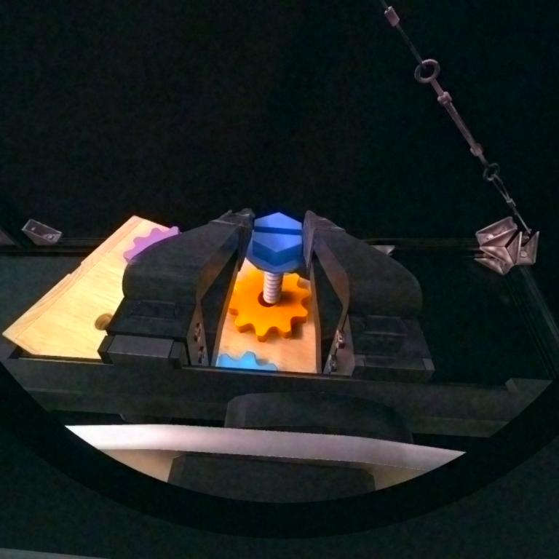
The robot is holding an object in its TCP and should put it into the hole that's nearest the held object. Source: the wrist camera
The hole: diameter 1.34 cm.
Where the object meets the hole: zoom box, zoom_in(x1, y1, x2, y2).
zoom_in(230, 230, 330, 330)
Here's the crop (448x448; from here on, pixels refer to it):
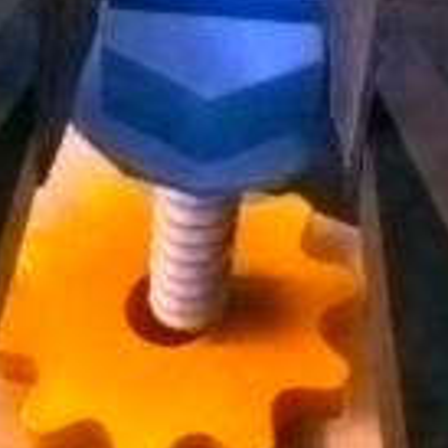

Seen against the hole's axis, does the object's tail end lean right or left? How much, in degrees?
right, 7 degrees

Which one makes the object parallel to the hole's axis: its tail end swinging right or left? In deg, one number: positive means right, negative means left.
-7

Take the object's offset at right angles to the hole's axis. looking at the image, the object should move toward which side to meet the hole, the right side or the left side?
the left side

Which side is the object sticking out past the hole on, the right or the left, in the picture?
right

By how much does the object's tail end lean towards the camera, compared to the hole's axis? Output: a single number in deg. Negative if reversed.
1

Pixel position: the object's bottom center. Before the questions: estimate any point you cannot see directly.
(188, 299)

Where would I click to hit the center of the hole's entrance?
(172, 305)

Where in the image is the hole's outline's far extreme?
(167, 267)

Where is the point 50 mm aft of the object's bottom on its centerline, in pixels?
(211, 59)

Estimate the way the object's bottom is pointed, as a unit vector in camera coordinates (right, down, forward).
[-0.07, 0.59, 0.80]

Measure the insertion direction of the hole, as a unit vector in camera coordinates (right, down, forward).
[0.05, 0.59, 0.80]

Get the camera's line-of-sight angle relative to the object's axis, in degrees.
33 degrees

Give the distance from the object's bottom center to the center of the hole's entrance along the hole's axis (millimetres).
1 mm

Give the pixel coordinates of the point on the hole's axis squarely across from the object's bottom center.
(172, 301)

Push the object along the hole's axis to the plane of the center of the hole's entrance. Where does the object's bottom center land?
(189, 303)

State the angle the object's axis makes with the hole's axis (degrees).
7 degrees
